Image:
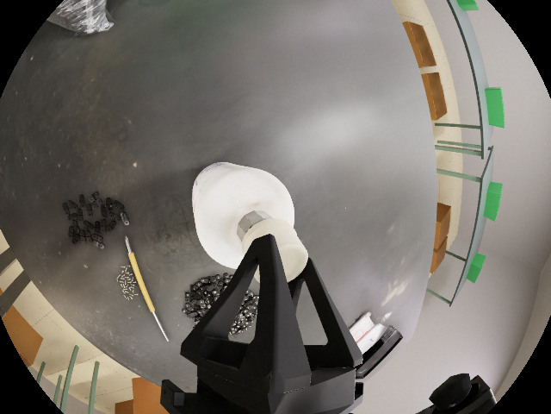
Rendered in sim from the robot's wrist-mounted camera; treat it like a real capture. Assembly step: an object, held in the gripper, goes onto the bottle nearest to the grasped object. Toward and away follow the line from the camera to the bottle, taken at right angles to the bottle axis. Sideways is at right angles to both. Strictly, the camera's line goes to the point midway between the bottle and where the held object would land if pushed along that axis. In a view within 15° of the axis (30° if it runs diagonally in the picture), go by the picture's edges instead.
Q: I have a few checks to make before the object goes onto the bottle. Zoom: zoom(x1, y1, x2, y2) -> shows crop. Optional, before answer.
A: zoom(220, 180, 320, 280)
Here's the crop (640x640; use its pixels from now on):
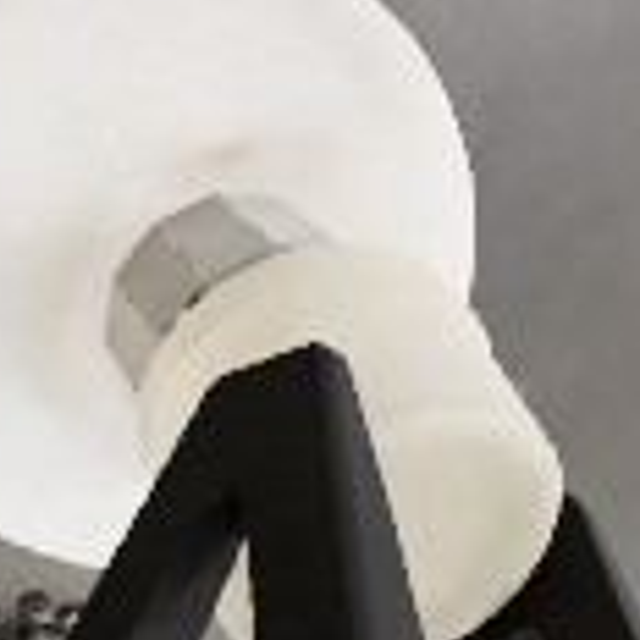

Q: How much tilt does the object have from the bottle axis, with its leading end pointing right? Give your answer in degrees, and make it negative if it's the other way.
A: 11

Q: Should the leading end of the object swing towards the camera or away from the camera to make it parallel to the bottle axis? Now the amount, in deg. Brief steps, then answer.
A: If it were straight, the object would be seen about 34° from end-on
It's seen about 44° from end-on
Its tail end leans 44 - 34 = 10° away from the camera, so its leading end points towards the camera
Answer: 10° away
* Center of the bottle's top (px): (286, 378)
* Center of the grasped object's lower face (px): (309, 396)
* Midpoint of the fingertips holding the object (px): (415, 443)
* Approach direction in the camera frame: [-0.41, -0.25, 0.88]
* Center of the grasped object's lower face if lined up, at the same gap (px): (306, 399)
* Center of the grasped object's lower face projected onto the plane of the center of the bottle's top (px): (289, 375)
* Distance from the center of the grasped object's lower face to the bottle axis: 0.5 mm
